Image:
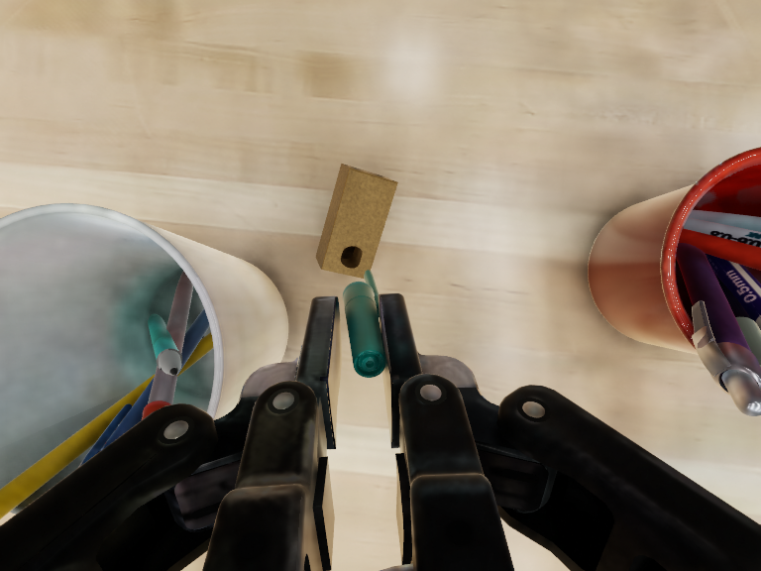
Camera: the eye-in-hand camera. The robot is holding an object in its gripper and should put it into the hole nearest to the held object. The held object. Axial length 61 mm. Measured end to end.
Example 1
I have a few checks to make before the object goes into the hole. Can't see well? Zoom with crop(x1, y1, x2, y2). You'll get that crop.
crop(300, 210, 420, 330)
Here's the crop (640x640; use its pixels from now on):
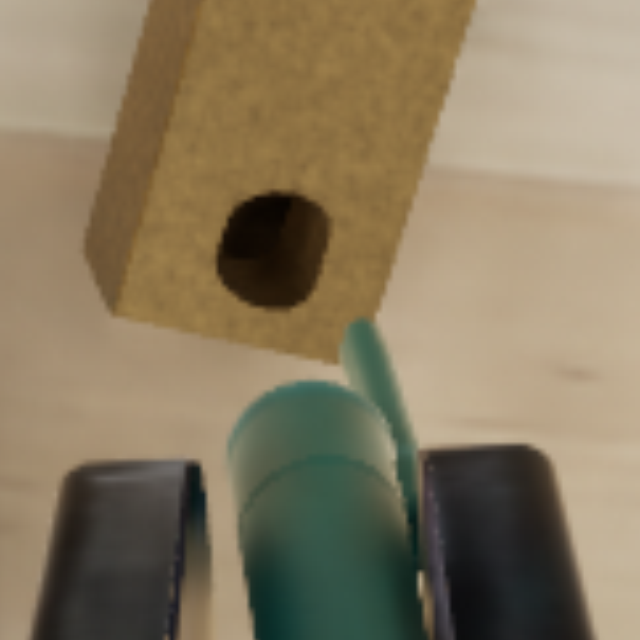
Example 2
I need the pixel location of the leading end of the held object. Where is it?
(359, 337)
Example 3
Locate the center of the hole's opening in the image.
(272, 250)
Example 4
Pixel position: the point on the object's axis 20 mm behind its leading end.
(385, 457)
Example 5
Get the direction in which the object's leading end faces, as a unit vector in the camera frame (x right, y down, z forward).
[-0.10, -0.38, 0.92]
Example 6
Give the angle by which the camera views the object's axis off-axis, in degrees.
21.5
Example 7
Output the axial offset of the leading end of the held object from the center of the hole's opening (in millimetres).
33
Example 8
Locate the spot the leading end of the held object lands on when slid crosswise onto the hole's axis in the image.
(368, 387)
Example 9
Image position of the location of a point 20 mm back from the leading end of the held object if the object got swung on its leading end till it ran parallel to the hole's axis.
(437, 444)
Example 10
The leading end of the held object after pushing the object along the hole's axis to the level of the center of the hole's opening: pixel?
(264, 206)
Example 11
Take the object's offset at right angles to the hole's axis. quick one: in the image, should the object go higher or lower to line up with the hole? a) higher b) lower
b
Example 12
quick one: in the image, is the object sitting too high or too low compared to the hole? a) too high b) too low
a
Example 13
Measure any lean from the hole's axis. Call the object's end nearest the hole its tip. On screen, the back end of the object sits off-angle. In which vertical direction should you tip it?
Up
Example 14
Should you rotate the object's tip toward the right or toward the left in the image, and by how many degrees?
Toward the left, 9.1°
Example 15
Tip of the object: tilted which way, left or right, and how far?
9.1° to the right
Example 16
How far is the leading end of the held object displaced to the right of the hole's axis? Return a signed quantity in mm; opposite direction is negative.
-1
